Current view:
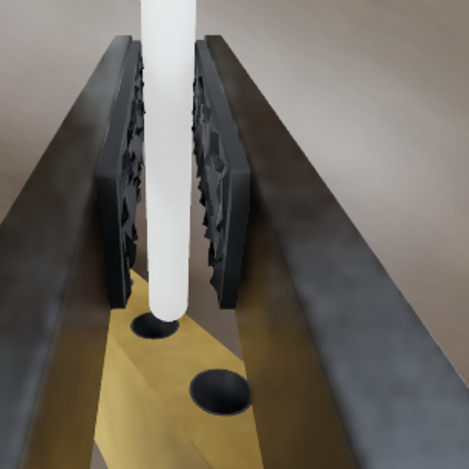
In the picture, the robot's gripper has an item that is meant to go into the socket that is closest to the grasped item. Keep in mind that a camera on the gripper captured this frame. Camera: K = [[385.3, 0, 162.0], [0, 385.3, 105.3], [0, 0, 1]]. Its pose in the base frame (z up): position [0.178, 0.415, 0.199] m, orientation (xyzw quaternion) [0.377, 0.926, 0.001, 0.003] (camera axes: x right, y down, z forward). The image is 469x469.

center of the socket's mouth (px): [154, 324]
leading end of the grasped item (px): [168, 305]
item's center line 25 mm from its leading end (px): [168, 243]
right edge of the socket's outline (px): [177, 324]
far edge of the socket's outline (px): [155, 312]
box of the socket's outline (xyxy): [132, 312, 177, 338]
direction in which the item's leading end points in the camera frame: [0.01, 0.90, 0.43]
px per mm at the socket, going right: 3.4
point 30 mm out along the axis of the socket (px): [153, 223]
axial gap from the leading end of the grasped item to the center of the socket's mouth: 4.5 mm
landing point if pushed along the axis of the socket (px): [168, 320]
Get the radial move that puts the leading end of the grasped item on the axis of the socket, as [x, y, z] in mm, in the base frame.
[3.0, -2.8, 2.2]
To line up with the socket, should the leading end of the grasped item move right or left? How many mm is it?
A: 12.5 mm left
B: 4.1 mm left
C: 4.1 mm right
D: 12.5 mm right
B
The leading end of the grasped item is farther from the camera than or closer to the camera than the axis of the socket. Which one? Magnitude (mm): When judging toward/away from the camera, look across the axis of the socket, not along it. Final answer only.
2.1 mm farther
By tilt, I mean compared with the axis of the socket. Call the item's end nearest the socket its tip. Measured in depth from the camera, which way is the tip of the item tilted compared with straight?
Away from the camera
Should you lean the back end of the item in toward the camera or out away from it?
away
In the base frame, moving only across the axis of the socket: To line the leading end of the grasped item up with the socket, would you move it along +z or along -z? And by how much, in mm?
2.2 mm +z
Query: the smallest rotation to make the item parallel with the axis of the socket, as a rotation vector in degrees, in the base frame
[18, -17, 1]
